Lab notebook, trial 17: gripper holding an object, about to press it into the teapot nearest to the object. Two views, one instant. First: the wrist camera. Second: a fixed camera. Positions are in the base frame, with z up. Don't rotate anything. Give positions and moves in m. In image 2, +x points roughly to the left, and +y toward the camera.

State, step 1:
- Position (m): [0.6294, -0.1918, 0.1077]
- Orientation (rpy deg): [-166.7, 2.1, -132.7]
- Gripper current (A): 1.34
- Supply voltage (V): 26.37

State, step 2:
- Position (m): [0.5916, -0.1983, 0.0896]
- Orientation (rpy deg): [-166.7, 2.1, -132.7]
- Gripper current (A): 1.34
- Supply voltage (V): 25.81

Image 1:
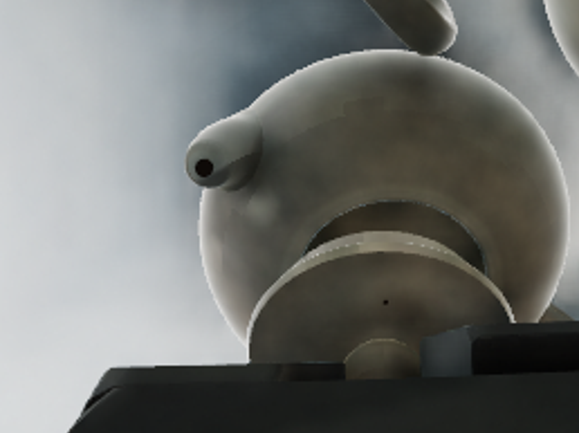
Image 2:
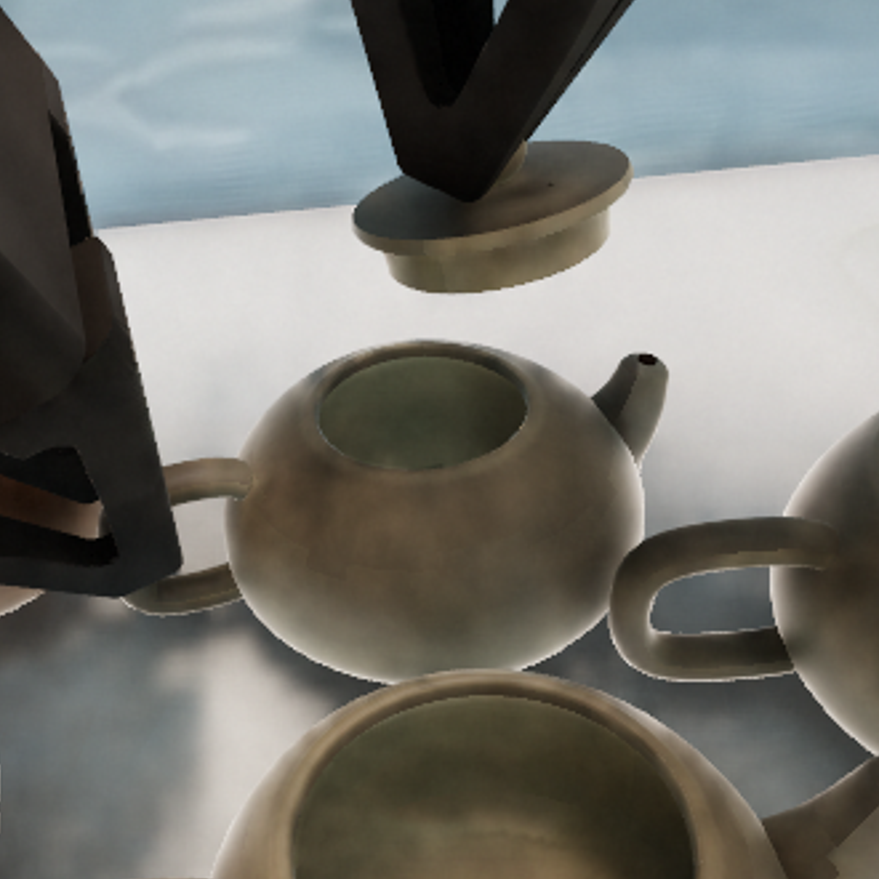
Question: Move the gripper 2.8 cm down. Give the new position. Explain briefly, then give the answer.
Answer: Now at [0.5916, -0.1983, 0.0896]
Move by [0.0000, 0.0000, -0.0280]
x: 0.5916 + 0.0000 = 0.5916
y: -0.1983 + 0.0000 = -0.1983
z: 0.0896 - 0.0280 = 0.0616
Answer: [0.5916, -0.1983, 0.0616]
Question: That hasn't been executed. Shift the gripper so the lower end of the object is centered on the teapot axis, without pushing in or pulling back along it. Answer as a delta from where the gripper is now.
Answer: [0.0139, -0.0083, 0.0000]
